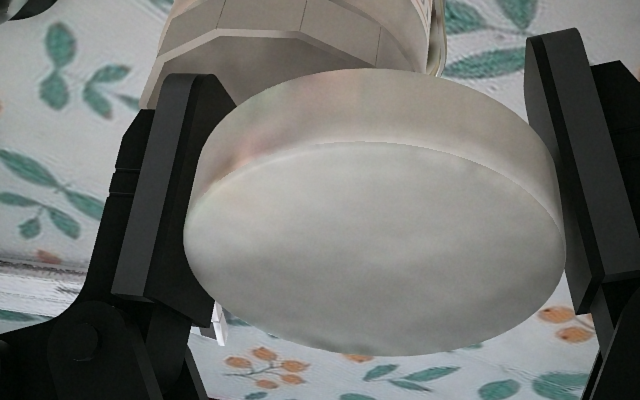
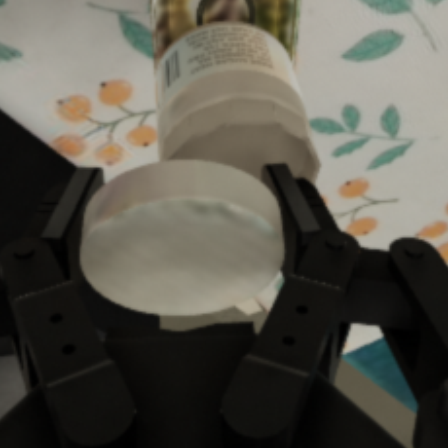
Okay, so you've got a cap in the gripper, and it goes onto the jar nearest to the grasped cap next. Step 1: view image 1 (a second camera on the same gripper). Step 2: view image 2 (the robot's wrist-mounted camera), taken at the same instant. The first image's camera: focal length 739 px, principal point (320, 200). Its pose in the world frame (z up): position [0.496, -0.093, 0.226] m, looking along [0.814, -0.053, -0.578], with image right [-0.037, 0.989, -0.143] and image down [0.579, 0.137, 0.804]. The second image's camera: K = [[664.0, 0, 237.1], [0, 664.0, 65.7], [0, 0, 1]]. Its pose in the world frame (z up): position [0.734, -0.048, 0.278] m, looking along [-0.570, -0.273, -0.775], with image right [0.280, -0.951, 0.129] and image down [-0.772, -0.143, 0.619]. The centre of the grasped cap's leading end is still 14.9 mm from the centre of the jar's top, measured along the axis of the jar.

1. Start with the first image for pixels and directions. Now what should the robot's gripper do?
Swing the cap's rear end 2.8 deg left and 3.1 deg away from the camera, pivoting on its leading end. Move the cap 17.4 mm left and 6.4 mm away from the camera. Then slide it straight on.
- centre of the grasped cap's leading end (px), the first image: (373, 202)
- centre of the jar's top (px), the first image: (277, 136)
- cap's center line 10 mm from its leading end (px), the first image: (370, 255)
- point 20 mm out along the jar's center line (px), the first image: (255, 231)
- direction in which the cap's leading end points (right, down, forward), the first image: [0.09, -0.78, 0.62]
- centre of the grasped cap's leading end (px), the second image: (183, 224)
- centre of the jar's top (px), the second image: (241, 178)
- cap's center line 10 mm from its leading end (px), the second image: (183, 255)
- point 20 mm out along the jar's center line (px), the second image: (251, 232)
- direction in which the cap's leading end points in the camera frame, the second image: [-0.06, -0.65, 0.76]
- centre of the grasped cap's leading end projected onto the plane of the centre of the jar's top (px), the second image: (180, 184)
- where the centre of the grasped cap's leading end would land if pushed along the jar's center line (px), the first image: (382, 130)
